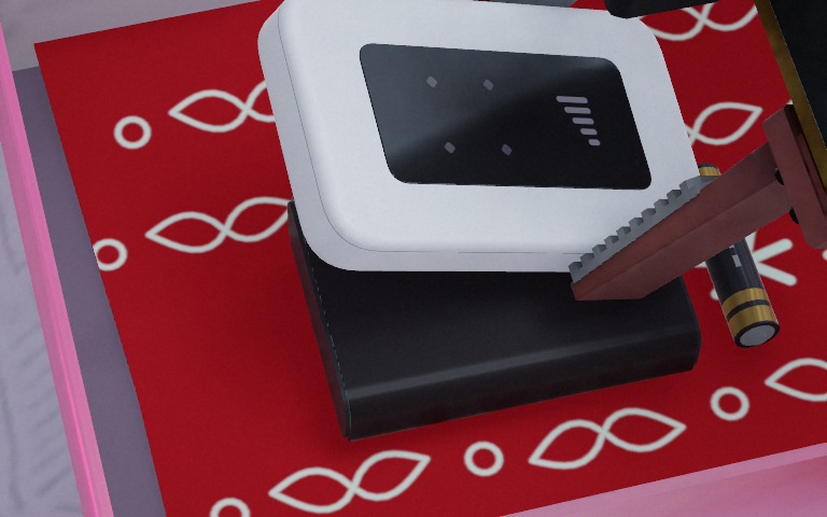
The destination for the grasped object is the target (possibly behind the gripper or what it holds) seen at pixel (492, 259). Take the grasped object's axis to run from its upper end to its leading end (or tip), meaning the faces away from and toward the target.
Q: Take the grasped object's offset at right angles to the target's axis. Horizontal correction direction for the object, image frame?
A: right
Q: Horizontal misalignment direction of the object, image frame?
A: left
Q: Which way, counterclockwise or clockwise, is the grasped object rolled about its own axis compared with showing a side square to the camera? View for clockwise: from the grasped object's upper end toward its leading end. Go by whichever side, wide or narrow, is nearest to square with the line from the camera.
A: Clockwise
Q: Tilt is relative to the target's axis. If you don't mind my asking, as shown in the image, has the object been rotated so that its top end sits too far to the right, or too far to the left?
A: Its top end sits 28° too far to the right.
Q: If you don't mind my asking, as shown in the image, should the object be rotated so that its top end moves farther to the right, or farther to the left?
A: Its top end should move 28° farther to the left.
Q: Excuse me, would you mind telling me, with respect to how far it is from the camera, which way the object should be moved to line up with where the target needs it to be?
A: Nearer the camera
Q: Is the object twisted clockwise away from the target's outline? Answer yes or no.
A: No
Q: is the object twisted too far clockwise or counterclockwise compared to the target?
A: counterclockwise
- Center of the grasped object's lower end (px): [473, 150]
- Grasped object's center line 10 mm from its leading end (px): [498, 127]
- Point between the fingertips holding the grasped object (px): [558, 143]
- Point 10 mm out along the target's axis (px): [494, 234]
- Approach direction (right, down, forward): [-0.03, 0.53, 0.85]
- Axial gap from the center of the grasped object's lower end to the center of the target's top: 25.7 mm
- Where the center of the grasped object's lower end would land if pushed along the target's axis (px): [467, 217]
